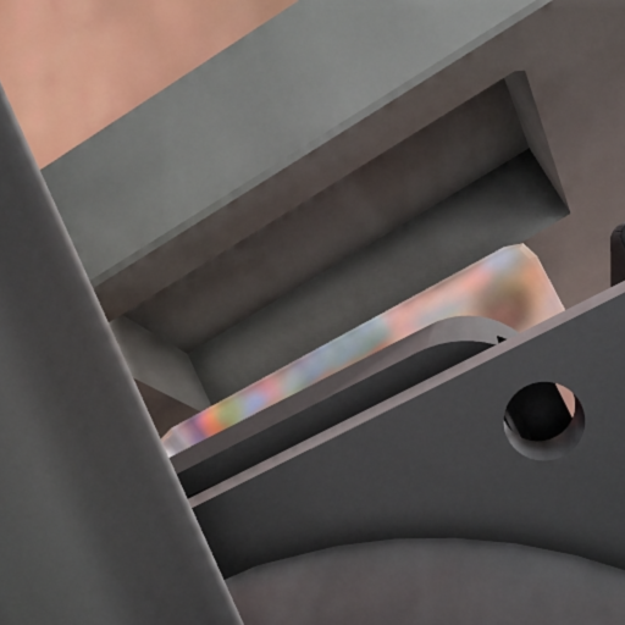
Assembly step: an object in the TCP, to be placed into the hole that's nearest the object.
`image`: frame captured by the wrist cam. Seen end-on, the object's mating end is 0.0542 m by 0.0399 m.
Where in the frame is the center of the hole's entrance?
(345, 273)
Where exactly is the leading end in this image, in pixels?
(365, 365)
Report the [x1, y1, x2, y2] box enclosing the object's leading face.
[151, 233, 546, 464]
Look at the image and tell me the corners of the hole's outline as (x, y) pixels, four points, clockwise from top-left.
(70, 345), (523, 65), (570, 213), (218, 420)
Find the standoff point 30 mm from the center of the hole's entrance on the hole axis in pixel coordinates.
(460, 488)
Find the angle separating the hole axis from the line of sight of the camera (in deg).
65.6
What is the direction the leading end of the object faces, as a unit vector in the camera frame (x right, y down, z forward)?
[-0.42, -0.87, 0.26]
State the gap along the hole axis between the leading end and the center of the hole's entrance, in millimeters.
2.3
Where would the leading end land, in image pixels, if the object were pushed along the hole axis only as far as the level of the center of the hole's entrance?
(358, 351)
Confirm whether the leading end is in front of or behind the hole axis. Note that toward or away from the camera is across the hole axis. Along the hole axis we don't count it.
Behind
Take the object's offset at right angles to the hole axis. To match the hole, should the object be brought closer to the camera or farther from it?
Closer
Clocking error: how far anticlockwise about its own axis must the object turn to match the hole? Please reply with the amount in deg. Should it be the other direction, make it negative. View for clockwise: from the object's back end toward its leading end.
+0.5
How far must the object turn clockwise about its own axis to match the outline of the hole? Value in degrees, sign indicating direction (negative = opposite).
-0.5
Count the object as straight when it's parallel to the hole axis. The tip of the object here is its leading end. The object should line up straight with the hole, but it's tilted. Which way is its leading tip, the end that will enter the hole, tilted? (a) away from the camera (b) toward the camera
b
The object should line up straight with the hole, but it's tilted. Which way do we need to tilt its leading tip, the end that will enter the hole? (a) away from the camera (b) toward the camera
a
